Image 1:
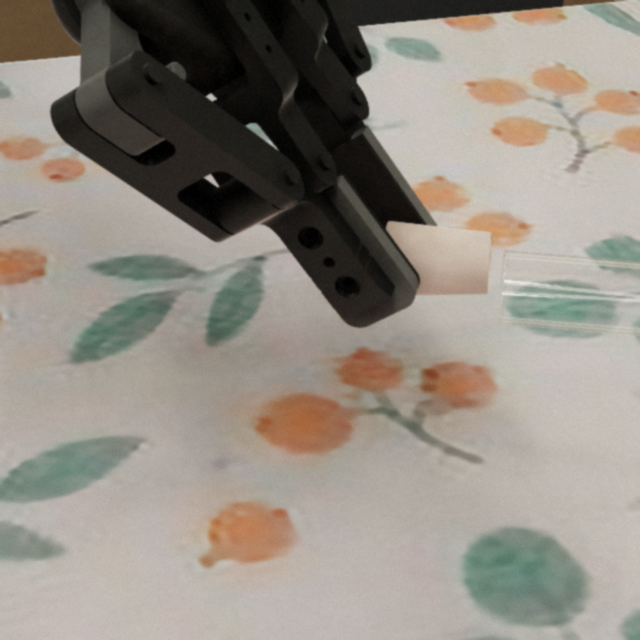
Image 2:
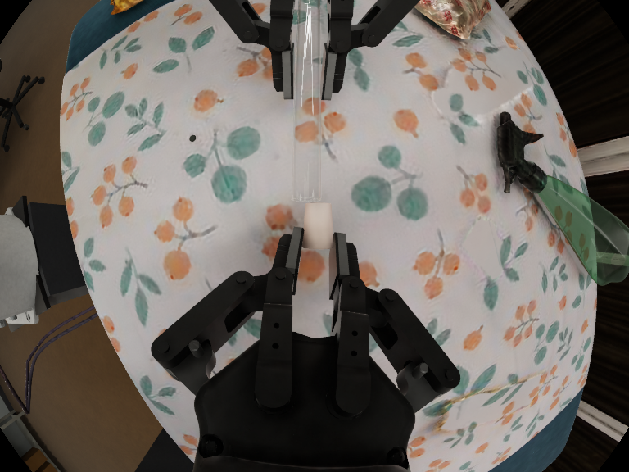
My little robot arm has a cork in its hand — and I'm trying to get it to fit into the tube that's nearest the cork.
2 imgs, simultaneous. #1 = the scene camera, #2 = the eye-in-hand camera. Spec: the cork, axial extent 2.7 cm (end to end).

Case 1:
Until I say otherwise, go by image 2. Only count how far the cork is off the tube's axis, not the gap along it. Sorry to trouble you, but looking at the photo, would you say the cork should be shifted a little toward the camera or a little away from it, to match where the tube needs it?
away

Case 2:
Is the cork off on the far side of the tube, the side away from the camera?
No

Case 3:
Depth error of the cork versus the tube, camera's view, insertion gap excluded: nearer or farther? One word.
nearer

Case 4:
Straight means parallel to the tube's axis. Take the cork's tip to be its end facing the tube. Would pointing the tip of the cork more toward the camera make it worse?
Yes

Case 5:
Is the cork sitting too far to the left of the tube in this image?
No

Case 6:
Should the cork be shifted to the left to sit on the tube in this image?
Yes

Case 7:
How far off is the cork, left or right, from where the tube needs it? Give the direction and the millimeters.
7.5 mm right
